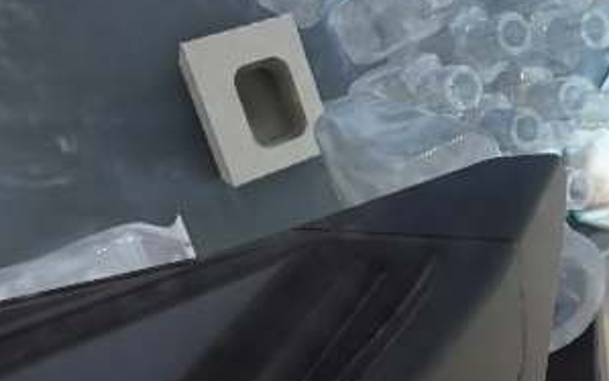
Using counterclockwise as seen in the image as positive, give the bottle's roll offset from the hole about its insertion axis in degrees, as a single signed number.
5
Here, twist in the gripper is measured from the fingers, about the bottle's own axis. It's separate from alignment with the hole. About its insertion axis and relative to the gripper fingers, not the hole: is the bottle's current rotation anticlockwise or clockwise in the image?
clockwise
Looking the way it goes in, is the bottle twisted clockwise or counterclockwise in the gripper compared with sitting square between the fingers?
It's twisted clockwise in the gripper.
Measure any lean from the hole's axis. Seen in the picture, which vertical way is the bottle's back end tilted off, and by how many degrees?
Down, 11°
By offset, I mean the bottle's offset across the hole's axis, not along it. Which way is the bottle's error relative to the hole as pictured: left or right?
Right
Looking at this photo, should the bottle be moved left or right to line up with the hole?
It should be moved left.
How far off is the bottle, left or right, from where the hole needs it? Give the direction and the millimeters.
14.8 mm right
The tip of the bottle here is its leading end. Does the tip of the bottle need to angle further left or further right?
Further left
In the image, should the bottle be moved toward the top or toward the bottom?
Top
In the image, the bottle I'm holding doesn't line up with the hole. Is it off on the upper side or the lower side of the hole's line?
lower
